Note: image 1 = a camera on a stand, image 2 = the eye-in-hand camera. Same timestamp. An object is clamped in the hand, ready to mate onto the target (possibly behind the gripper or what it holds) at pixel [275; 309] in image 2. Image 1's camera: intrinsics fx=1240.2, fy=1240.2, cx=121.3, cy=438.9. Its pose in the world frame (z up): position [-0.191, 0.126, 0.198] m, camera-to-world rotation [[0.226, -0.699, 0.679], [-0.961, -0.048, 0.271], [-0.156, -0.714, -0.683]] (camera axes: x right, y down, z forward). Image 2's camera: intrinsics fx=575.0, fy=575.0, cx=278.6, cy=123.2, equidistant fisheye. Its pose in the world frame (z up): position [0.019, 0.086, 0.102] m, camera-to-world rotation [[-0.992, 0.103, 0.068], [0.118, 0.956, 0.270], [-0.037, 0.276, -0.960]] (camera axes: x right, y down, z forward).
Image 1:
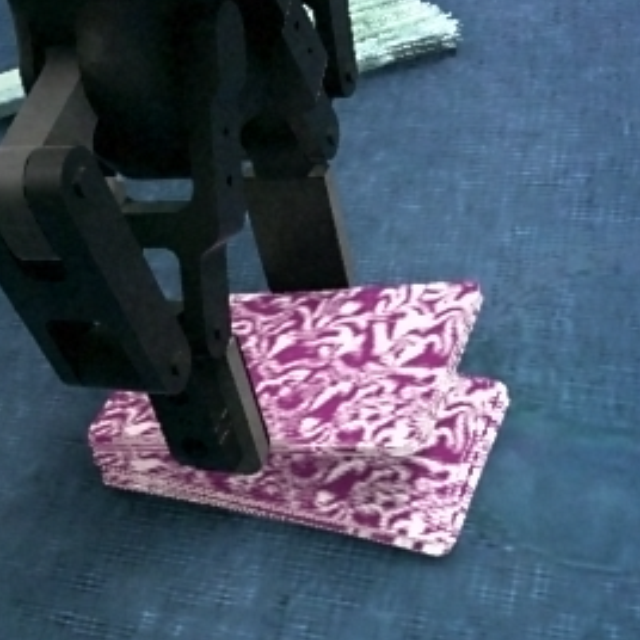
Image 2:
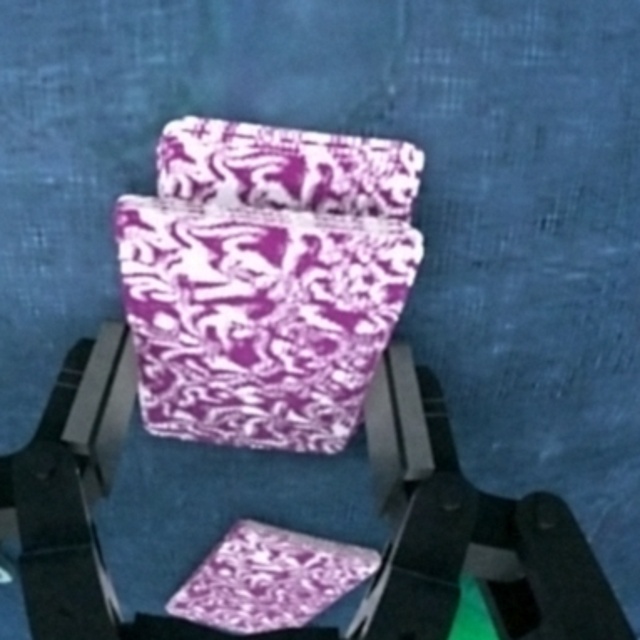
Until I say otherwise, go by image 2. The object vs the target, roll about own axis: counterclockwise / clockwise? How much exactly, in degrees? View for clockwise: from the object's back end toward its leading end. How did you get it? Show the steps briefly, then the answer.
Across its leading end, its midline runs from (134, 333) to (375, 355)
Matched to the target, that would run from (134, 332) to (375, 355)
So it's rolled about 0°
=> 0 deg

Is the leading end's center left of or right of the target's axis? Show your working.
Leading end at (254, 347), target at (275, 309)
Gap along the axis ≈ 11.2 mm
Pushed straight on, it lands at (257, 320)
Its miss has a component of 16.7 px left
Scale that way ≈ 3.97 px/mm
Offset = 16.7 / 3.97 = 4.2 mm
=> left

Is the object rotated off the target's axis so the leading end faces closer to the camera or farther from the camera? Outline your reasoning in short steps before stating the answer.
If it were straight, the object would be seen about 39° from end-on
It's seen about 53° from end-on
Its back end leans 53 - 39 = 14° farther from the camera, so its leading end points closer to the camera
=> closer

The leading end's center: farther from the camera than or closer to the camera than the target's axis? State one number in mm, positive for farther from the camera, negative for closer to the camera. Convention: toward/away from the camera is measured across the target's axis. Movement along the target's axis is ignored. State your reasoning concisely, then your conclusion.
Image 2: leading end at (254, 347), target at (275, 309)
Image 1: leading end at (284, 375), target at (296, 422)
Let g be the gap along the axis, d the offset away from image 2's camera, and s the offset to the right in image 2
s ≈ -4.2 mm
In image 2 it looks 9.6 mm out along the axis: 0.57 g + 0.82 d + 0.02 s = 9.6
In image 1 it looks -2.1 mm across the axis (right is positive): -0.92 d - 0.38 s = -2.1
Solving: g = 11.2 mm, d = 4.0 mm
=> 4.0
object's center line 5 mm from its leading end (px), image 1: (277, 360)
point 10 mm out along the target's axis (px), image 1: (294, 393)
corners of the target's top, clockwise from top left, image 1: (177, 324), (505, 380), (446, 545), (88, 464)
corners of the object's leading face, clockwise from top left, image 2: (114, 191), (416, 218), (346, 439), (150, 421)
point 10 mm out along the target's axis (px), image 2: (273, 333)
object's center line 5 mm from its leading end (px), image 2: (252, 364)
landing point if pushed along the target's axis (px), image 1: (287, 408)

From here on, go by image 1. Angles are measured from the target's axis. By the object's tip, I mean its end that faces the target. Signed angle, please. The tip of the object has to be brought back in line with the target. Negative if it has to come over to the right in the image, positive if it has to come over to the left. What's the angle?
14°

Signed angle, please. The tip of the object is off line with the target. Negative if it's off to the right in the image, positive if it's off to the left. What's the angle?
-14°
